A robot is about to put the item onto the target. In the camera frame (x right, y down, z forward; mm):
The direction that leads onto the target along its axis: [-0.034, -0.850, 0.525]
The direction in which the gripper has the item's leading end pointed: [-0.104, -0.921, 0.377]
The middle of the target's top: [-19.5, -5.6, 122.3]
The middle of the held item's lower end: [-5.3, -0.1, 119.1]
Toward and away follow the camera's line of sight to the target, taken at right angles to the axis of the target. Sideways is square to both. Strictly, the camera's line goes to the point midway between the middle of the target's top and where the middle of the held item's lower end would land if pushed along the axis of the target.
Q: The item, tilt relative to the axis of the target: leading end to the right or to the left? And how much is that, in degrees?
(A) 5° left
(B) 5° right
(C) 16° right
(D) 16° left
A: A
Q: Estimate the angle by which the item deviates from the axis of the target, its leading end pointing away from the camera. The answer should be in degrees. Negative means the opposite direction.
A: -9
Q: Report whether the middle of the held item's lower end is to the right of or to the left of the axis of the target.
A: Right
